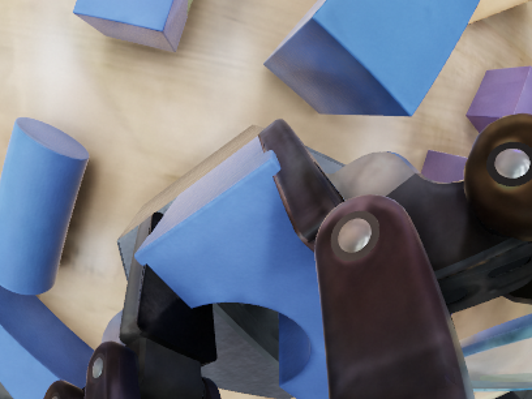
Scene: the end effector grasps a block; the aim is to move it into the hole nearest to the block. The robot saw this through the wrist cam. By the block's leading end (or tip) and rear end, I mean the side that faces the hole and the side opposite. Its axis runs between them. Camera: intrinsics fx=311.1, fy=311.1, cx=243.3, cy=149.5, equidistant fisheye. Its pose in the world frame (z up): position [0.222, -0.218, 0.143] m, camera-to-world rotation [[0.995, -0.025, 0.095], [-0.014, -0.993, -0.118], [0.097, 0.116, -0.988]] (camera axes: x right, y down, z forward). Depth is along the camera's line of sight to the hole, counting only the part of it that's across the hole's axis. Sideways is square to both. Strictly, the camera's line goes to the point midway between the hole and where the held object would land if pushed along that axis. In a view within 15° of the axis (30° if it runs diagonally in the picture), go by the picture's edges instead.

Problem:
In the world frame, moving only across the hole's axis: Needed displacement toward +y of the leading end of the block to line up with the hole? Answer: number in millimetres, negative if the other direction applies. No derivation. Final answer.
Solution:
-25.9

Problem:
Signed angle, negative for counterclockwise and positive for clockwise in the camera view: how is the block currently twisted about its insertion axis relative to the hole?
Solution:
-2°

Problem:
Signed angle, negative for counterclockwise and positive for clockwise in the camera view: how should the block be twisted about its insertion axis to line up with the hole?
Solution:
2°

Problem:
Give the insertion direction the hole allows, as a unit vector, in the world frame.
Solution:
[0.00, 0.00, -1.00]

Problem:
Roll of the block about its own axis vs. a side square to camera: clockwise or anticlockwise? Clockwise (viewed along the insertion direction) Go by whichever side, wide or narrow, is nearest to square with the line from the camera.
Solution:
Anticlockwise

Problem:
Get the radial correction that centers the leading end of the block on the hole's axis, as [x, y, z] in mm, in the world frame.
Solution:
[-0.7, -25.9, 0.0]

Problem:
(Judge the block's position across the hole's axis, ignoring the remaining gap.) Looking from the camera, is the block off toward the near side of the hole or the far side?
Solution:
Near side

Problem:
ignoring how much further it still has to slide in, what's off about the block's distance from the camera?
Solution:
it's too close

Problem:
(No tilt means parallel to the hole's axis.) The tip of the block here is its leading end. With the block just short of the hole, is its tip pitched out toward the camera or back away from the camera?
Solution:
Out toward the camera

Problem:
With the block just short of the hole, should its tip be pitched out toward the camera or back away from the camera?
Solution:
Back away from the camera

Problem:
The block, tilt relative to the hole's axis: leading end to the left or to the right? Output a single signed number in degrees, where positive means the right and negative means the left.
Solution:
+12

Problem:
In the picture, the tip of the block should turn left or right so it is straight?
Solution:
left

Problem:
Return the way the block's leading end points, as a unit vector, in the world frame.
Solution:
[0.18, 0.11, -0.98]
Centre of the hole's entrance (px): (283, 302)
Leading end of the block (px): (291, 248)
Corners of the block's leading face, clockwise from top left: (177, 194), (271, 125), (385, 286), (302, 331)
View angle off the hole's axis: 37°
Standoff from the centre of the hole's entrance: 5.4 mm
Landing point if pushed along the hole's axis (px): (287, 241)
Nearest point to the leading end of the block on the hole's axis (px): (286, 310)
